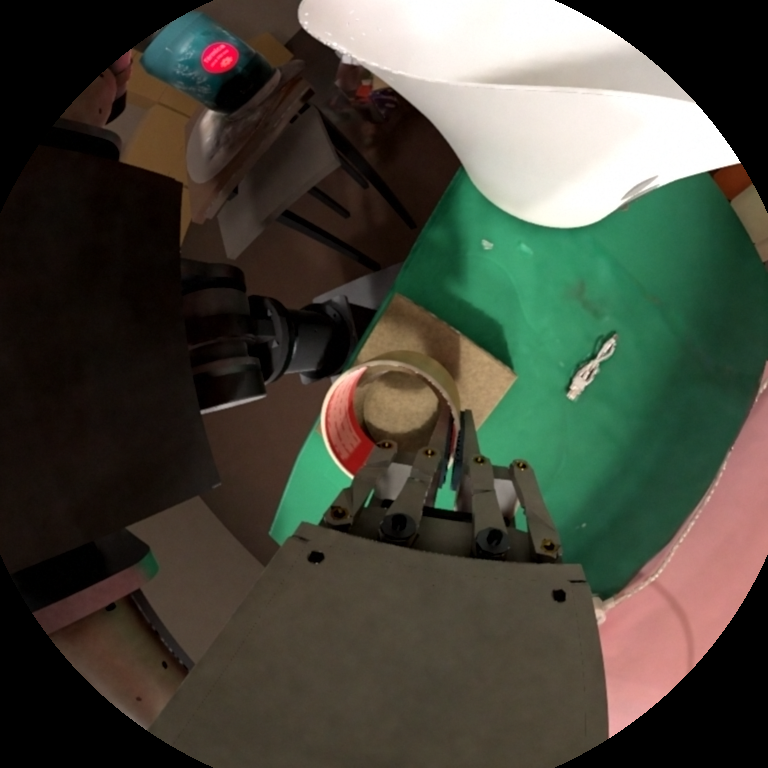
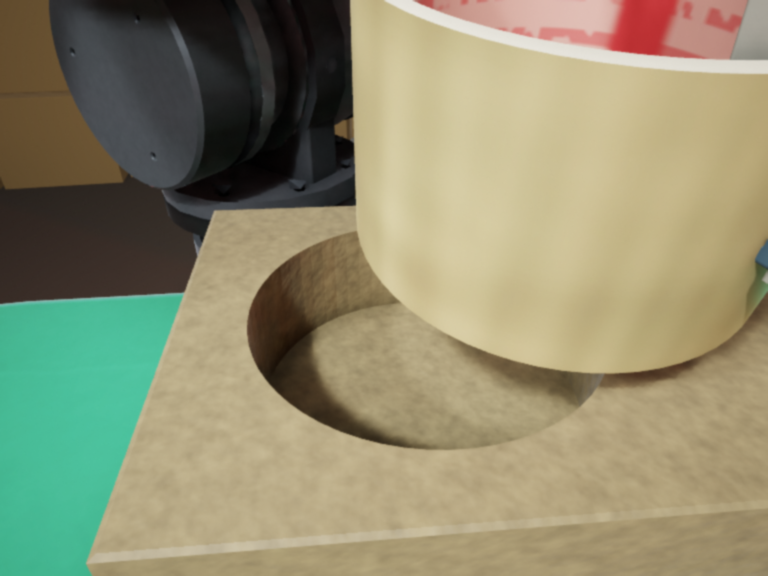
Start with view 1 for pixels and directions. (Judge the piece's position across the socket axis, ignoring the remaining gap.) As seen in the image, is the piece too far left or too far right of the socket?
Too far right

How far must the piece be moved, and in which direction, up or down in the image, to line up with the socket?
18 mm down

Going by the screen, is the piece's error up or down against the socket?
The error is up on the screen.

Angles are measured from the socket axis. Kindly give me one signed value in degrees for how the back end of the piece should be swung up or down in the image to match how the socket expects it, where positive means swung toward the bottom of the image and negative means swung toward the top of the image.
-6°

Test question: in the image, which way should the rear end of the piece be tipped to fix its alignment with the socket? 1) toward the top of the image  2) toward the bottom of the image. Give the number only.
1

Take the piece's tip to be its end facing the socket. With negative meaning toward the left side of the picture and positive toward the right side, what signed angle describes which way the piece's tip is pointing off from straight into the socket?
-8°

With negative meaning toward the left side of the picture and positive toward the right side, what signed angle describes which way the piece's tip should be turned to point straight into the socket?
+8°

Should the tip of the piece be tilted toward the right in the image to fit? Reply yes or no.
yes
